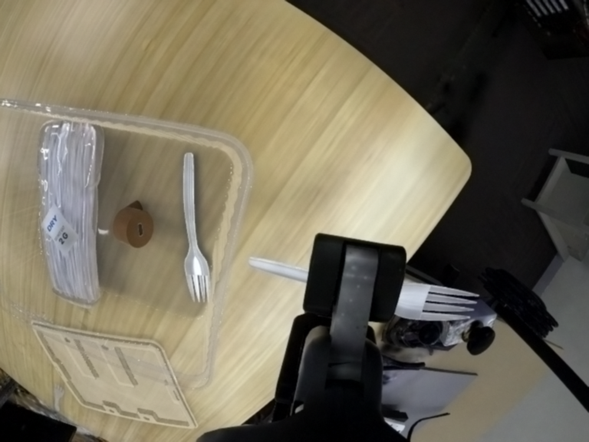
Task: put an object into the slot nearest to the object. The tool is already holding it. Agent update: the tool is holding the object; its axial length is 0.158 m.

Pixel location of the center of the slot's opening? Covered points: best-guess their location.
(140, 229)

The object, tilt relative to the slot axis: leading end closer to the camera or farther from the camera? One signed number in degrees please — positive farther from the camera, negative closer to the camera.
0

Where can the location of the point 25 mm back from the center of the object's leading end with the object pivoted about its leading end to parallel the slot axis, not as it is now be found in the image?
(281, 269)

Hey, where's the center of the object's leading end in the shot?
(248, 261)

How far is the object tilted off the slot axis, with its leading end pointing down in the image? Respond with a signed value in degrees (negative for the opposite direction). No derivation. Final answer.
+1

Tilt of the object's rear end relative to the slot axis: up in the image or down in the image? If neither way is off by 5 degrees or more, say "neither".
neither

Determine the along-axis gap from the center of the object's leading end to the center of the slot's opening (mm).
113

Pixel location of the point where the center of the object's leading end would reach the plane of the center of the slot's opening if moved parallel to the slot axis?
(142, 229)

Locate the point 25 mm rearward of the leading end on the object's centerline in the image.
(281, 269)

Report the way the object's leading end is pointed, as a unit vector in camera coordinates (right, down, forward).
[-0.94, -0.16, 0.29]
